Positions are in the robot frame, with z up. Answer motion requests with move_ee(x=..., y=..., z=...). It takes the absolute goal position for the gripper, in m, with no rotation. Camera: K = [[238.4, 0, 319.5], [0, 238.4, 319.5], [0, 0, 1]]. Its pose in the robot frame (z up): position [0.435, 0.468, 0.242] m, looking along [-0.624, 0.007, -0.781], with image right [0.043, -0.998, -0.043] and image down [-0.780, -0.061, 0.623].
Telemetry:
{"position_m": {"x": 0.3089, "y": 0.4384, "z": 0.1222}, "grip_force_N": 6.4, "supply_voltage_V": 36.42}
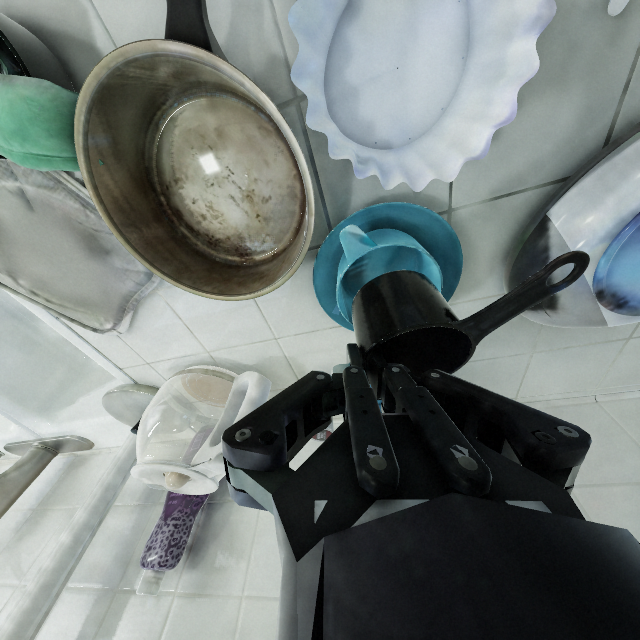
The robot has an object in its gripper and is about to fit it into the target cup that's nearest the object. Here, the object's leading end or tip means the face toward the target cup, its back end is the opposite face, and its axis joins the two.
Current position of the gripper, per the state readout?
{"x": 0.3089, "y": 0.4384, "z": 0.1222}
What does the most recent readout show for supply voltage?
36.42 V
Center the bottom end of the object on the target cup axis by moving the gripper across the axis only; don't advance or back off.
move_ee(x=0.3076, y=0.4382, z=0.1222)
